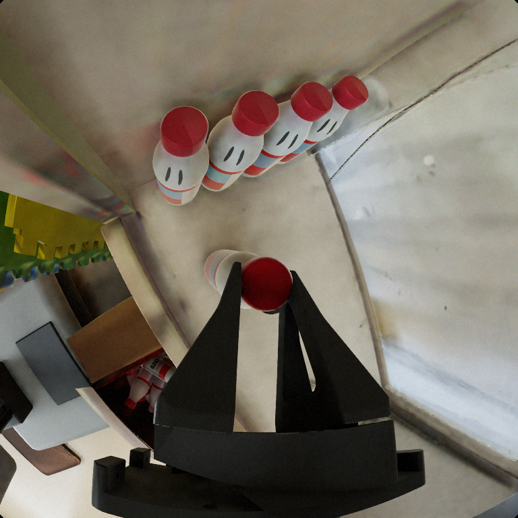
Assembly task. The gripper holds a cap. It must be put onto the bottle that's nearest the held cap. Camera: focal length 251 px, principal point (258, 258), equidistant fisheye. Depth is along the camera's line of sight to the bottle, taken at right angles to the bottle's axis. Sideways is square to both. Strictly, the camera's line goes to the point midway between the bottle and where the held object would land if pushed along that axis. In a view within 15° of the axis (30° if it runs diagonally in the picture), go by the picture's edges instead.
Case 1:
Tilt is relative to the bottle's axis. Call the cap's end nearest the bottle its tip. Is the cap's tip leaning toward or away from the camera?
It's leaning away from the camera.
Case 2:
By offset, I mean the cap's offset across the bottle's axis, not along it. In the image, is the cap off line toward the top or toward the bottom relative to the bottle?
Toward the top
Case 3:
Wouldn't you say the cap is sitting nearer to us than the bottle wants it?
Yes
